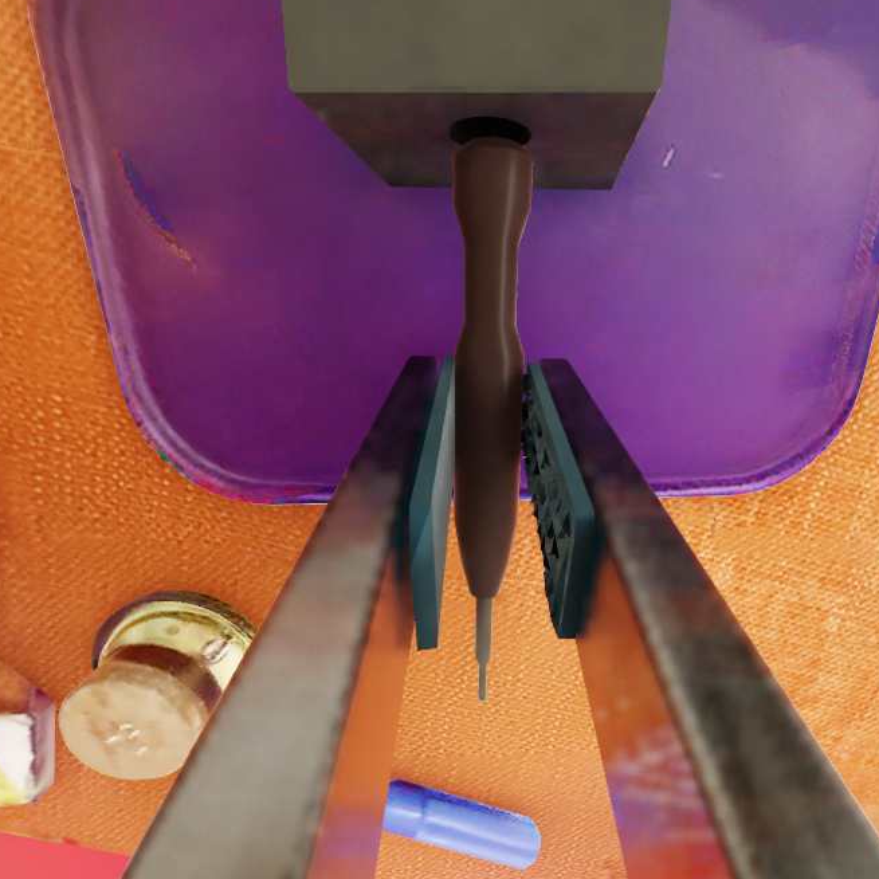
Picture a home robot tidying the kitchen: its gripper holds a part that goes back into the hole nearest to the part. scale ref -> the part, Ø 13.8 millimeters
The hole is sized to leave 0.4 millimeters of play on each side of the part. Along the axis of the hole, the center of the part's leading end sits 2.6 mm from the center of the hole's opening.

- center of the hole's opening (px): (489, 135)
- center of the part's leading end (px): (493, 148)
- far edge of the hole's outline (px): (489, 150)
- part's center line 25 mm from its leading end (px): (490, 301)
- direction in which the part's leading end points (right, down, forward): [0.03, -0.96, -0.29]
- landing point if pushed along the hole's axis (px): (493, 131)
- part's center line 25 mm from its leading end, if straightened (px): (489, 301)
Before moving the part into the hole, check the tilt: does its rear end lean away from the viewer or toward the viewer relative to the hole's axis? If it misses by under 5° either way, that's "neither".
neither
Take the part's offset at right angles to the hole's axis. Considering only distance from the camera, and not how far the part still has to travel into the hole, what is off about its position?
It is too close to the camera
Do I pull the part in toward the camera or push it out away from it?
Push it out away from the camera, 2 mm.
